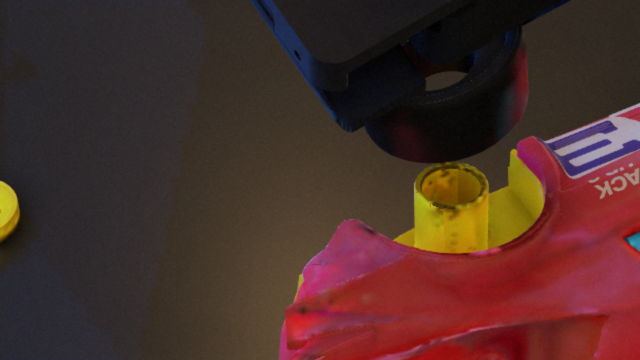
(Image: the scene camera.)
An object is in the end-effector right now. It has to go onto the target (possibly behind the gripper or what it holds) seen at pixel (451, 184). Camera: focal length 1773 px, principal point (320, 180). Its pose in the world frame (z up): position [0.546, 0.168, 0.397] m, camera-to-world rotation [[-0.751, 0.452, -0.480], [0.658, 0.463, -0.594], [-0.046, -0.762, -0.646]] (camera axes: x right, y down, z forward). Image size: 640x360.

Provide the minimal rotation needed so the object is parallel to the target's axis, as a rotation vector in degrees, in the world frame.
[-2, -13, 0]
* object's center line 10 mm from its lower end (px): (438, 74)
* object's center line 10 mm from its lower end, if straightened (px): (445, 70)
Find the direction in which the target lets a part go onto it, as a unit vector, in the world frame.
[0.00, 0.00, -1.00]
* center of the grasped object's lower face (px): (445, 101)
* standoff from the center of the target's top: 26.2 mm
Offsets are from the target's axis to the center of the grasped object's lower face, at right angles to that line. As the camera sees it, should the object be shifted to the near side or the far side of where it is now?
the near side
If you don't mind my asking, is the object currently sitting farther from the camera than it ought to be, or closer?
farther
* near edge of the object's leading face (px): (447, 163)
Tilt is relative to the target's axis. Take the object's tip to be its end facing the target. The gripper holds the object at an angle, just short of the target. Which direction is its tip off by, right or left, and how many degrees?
Right, 10 degrees
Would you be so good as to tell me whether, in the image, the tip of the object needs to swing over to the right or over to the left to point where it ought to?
It needs to swing 10° over to the left.
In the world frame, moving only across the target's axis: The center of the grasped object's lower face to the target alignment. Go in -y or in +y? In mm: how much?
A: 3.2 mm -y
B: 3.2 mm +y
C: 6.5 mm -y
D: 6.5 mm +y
B
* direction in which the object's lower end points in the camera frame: [0.23, 0.66, 0.72]
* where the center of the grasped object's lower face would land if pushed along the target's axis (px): (445, 178)
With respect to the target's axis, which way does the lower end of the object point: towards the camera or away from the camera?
away
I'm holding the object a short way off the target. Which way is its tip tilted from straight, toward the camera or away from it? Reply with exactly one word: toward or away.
away
